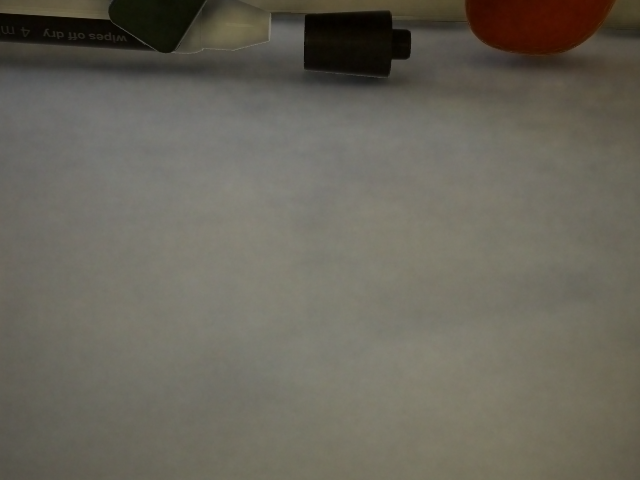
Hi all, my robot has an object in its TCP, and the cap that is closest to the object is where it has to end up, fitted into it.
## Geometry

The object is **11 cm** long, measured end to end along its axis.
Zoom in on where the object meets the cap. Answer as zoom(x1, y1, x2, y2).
zoom(160, 0, 330, 170)
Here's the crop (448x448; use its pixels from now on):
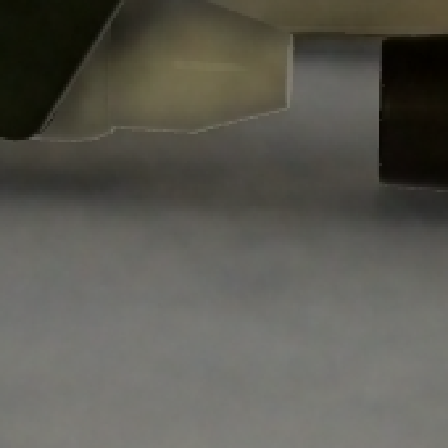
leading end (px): (289, 71)
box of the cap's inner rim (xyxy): [379, 41, 382, 181]
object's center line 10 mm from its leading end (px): (196, 65)
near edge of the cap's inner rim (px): (382, 111)
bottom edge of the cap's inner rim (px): (379, 181)
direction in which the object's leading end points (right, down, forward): [1.00, 0.07, -0.04]
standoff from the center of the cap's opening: 9.7 mm
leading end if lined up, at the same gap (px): (288, 109)
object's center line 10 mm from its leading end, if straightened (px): (196, 69)
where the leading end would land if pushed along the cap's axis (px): (380, 73)

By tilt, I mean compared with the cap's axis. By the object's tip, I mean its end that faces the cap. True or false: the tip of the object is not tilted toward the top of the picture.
True

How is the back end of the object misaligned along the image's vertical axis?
Tilted up

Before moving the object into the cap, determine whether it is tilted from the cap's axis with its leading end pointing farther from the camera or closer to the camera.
closer

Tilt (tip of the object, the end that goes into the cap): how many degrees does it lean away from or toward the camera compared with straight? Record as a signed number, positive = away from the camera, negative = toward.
-4°

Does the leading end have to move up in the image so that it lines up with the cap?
no

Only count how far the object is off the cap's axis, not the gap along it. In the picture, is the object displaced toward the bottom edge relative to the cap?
No
